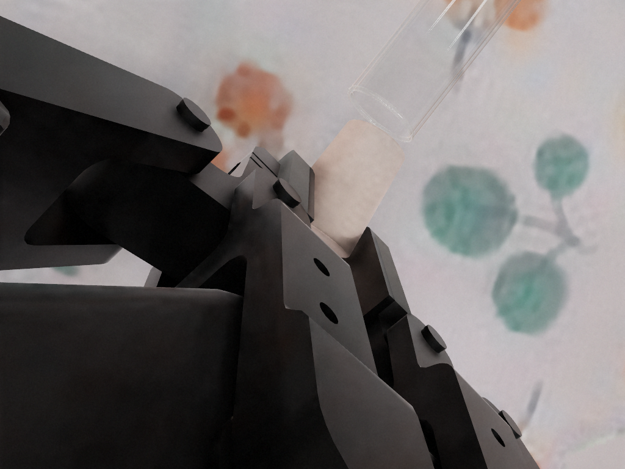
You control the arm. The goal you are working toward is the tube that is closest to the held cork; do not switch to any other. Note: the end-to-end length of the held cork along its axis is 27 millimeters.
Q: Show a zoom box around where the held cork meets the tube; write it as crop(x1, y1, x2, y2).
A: crop(270, 50, 490, 270)
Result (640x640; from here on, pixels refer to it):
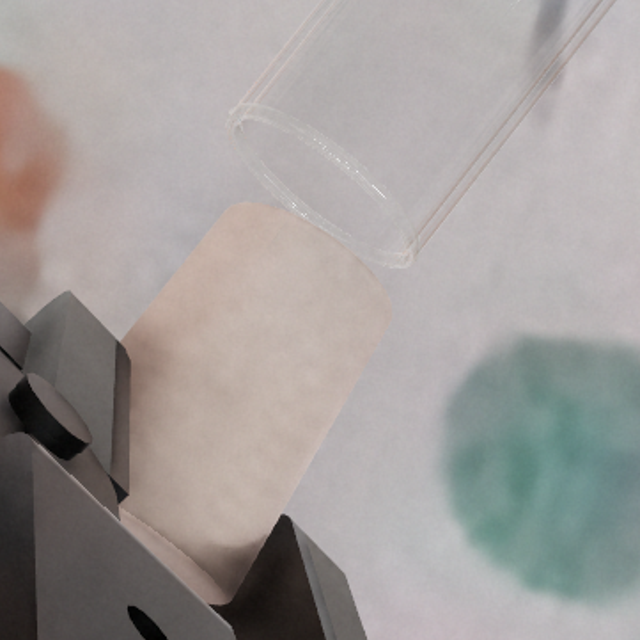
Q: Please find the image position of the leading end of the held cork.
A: x=310, y=263
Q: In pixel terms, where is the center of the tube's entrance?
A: x=317, y=193
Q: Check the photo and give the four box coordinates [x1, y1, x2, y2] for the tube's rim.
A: [235, 123, 402, 260]
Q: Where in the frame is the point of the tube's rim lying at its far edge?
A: x=301, y=216
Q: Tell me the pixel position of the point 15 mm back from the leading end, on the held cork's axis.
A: x=207, y=413
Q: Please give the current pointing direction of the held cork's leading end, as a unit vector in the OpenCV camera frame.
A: [0.56, -0.81, 0.16]
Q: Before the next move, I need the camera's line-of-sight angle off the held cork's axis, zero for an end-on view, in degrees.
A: 70°
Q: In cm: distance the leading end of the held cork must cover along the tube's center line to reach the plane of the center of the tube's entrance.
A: 0.61 cm
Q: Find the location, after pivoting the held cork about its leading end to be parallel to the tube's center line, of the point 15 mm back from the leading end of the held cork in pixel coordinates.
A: x=195, y=409
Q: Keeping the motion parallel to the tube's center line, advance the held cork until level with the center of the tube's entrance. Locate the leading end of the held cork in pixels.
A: x=356, y=204
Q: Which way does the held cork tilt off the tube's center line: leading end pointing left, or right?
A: Left
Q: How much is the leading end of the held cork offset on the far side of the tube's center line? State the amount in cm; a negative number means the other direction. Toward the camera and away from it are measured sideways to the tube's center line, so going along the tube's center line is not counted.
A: -0.43
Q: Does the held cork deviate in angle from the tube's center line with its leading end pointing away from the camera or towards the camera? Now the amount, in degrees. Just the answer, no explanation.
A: Away, 6°
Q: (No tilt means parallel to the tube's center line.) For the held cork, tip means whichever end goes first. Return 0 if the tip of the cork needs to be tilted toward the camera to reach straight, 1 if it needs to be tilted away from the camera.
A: 0
